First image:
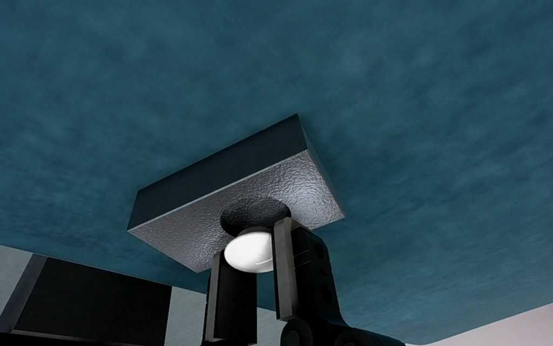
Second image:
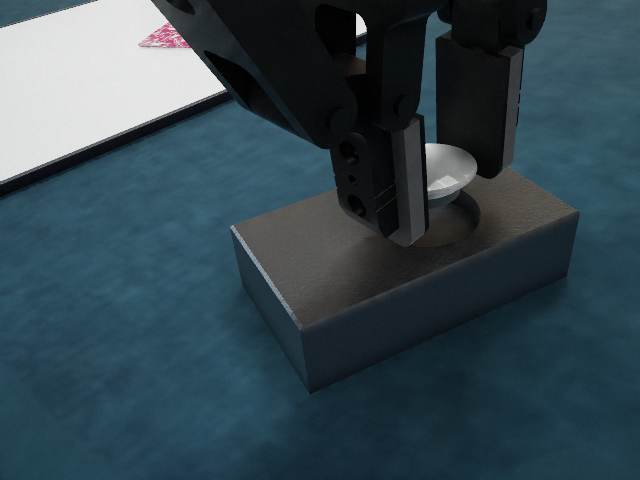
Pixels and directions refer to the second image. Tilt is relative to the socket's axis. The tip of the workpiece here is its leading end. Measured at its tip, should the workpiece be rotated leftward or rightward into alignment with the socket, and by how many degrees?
Leftward, 4°
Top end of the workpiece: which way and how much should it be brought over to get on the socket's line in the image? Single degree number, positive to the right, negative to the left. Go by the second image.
4°
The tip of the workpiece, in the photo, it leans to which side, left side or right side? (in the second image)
right
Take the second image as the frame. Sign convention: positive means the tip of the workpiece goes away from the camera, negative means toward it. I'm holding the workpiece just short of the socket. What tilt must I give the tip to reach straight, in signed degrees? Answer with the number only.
3
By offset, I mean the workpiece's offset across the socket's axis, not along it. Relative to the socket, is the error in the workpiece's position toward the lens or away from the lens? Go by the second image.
Toward the lens
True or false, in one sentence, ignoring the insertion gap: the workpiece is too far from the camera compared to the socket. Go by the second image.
False, it is not too far from the camera.
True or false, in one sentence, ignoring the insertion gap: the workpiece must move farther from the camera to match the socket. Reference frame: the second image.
True, it must move farther from the camera.
